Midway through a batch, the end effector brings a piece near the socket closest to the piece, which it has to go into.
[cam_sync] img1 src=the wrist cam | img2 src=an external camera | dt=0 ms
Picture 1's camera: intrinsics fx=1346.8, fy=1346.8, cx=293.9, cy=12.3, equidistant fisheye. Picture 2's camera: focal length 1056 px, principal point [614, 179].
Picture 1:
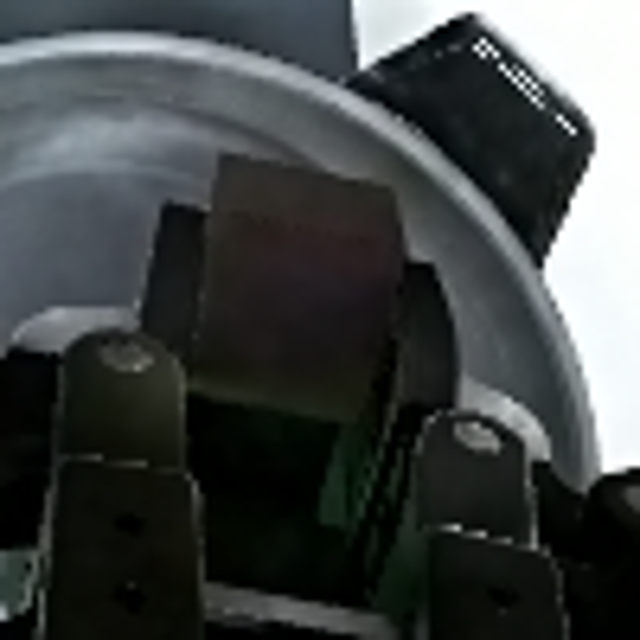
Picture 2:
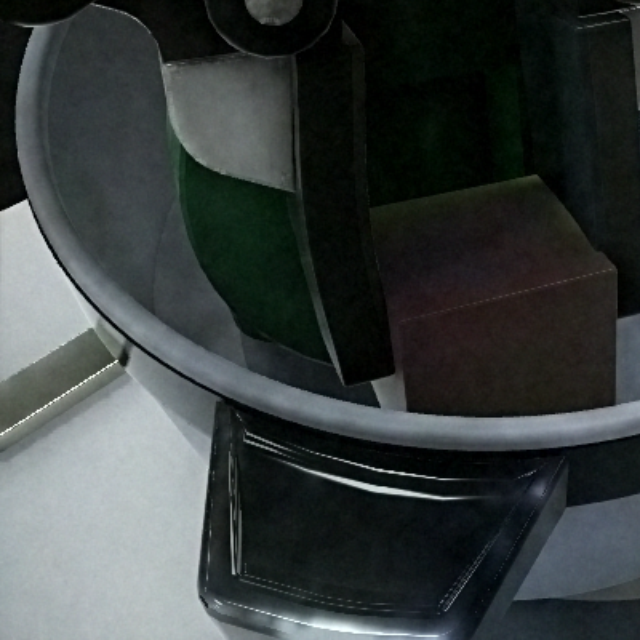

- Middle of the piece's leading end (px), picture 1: [268, 365]
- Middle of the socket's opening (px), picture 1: [248, 456]
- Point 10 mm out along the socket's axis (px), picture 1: [262, 393]
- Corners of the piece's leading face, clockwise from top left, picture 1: [186, 310], [354, 344], [361, 424], [170, 386]
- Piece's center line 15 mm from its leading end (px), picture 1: [292, 266]
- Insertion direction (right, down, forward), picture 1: [-0.20, 0.95, 0.24]
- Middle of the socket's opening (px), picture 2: [432, 170]
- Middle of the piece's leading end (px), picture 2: [452, 274]
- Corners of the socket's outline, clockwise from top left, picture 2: [320, 99], [515, 63], [529, 232], [351, 277]
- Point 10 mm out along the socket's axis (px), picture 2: [455, 200]
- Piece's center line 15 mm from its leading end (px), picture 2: [488, 337]
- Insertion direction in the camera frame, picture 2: [-0.42, -0.38, 0.82]
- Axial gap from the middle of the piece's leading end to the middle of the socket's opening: 8 mm
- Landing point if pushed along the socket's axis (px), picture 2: [435, 248]
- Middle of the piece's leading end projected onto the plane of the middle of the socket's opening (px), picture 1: [257, 413]
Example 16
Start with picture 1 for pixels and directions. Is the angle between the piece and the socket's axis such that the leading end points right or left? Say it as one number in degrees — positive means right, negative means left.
0
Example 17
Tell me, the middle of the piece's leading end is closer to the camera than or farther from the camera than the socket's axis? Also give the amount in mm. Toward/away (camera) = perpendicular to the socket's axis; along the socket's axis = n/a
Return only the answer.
12 mm farther
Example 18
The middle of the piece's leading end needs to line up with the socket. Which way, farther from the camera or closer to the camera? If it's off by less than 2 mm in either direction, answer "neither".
Closer
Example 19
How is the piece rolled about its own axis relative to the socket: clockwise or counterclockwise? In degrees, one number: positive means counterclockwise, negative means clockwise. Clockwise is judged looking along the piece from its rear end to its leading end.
-1
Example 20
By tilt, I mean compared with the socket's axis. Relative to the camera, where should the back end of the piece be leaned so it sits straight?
Toward the camera
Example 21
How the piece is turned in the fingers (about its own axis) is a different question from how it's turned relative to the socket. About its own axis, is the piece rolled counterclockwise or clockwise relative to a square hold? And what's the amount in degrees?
1° clockwise
